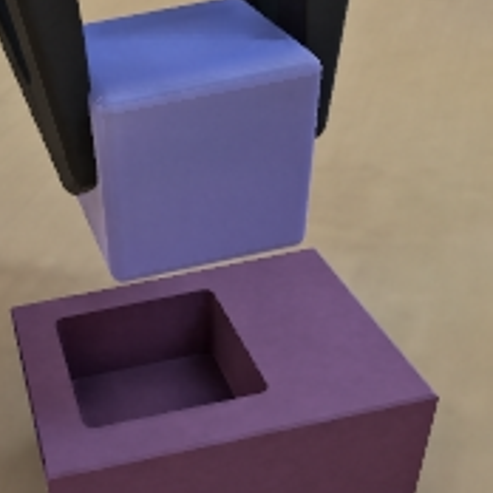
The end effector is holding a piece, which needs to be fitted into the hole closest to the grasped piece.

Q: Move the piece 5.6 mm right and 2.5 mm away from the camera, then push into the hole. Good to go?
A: No. That move goes the wrong way. Move the piece 5.6 mm left and 2.5 mm away from the camera. Then slide it straight in.
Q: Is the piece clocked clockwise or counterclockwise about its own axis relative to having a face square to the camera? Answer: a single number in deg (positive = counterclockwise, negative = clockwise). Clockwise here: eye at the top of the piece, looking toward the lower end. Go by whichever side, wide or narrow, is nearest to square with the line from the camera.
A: 16
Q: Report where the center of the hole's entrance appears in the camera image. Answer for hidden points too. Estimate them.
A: (153, 352)
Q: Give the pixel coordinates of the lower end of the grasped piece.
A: (180, 219)
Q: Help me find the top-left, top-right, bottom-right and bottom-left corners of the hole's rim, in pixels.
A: (53, 319), (211, 287), (271, 391), (84, 430)
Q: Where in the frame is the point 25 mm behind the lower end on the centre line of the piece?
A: (176, 49)
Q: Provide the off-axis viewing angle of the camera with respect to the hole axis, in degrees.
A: 53°
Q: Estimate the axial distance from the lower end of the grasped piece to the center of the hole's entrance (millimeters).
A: 27.2 mm
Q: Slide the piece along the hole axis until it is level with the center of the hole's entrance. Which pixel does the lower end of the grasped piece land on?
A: (185, 358)
